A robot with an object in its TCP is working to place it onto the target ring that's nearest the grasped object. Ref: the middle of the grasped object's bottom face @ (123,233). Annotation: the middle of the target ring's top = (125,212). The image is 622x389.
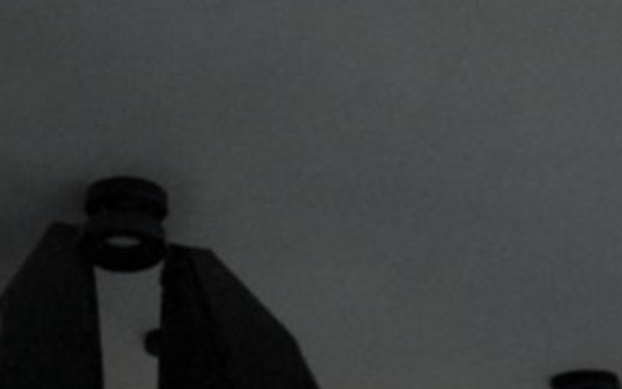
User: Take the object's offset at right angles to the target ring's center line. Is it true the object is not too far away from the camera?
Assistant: Yes

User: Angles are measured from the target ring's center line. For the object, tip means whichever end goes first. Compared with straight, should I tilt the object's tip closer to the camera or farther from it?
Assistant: Closer to the camera.

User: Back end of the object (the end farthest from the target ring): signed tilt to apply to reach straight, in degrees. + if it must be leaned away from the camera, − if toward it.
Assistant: 7°
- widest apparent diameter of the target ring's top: 85 px
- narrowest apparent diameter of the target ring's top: 39 px
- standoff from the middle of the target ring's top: 3 mm
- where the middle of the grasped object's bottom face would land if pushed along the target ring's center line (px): (124,205)
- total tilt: 7°
